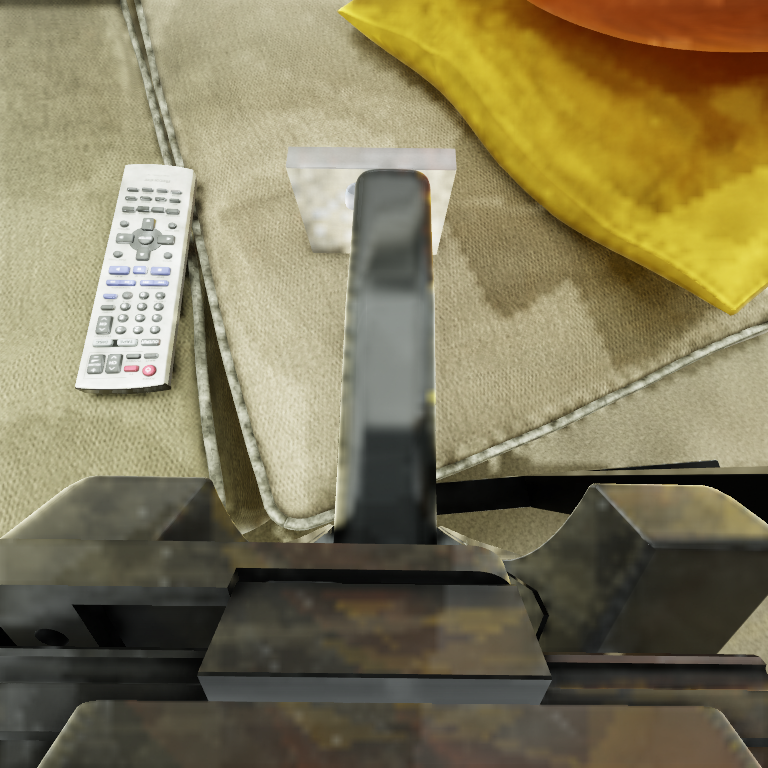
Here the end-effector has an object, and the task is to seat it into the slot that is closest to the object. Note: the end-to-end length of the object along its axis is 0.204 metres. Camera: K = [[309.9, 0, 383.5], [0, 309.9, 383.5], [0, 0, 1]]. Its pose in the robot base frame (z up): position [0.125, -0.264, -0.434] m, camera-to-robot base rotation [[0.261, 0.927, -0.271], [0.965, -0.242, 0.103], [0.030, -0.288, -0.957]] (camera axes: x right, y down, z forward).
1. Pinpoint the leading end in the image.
(393, 179)
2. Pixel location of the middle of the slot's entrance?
(380, 198)
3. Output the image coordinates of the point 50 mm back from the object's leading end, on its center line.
(391, 260)
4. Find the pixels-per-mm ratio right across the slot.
1.6
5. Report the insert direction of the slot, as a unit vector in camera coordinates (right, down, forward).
[0.02, -0.96, 0.29]
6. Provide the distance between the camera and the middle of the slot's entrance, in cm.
22.2 cm
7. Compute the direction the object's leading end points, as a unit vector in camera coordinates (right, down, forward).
[0.02, -0.99, 0.15]
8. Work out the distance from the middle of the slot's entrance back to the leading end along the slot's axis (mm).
3 mm
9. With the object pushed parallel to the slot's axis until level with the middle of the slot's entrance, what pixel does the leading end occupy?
(393, 175)
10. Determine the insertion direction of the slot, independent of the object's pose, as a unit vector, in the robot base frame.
[-0.96, 0.28, 0.00]
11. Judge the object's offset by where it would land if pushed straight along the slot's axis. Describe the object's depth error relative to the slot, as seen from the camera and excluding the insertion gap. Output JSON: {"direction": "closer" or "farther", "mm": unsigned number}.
{"direction": "closer", "mm": 15}
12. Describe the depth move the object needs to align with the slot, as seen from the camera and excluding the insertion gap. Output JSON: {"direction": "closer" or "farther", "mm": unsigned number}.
{"direction": "farther", "mm": 15}
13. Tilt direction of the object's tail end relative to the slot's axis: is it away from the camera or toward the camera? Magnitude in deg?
away, 8 degrees
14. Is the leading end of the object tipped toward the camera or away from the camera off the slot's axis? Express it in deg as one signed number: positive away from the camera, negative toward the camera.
-8
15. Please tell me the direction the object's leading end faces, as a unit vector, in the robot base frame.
[-0.95, 0.28, 0.14]
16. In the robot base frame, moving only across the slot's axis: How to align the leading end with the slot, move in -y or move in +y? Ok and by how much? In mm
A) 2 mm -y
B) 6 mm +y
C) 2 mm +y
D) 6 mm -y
D
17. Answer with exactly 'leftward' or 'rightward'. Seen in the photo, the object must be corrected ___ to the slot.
leftward
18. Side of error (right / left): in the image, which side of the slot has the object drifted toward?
Right
